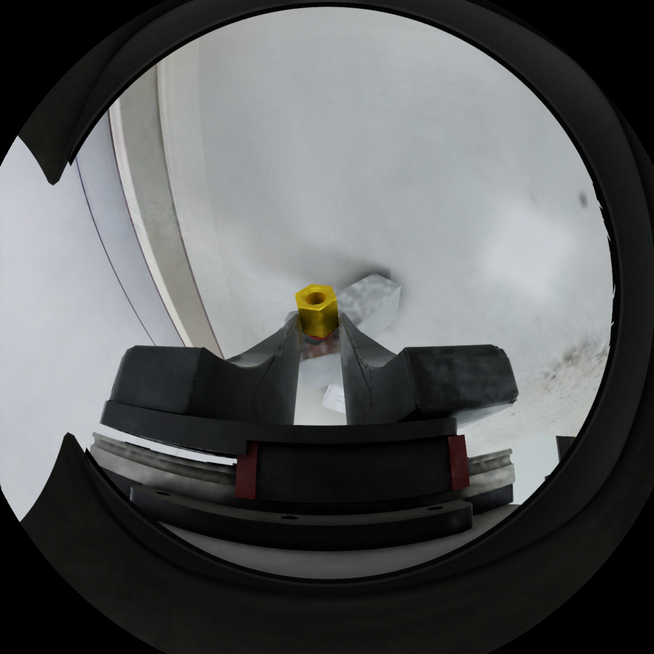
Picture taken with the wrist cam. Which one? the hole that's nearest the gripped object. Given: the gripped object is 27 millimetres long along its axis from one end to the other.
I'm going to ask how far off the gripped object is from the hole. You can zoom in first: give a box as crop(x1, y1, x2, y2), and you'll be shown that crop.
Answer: crop(260, 280, 360, 380)
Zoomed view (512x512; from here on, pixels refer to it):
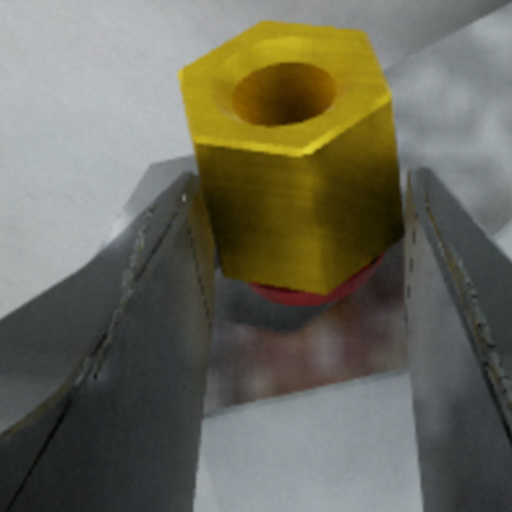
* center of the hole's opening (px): [270, 255]
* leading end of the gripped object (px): [309, 252]
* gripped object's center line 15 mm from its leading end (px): [294, 161]
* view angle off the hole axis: 45°
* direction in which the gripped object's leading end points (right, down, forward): [0.10, 0.70, 0.71]
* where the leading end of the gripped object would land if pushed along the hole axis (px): [311, 267]

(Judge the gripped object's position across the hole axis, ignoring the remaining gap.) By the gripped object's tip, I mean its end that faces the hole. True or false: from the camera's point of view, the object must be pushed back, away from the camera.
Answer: True

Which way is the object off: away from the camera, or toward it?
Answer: toward

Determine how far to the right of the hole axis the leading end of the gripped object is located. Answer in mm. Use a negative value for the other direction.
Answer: 4.8

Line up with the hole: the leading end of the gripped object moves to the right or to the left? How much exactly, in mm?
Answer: 4.8 mm left
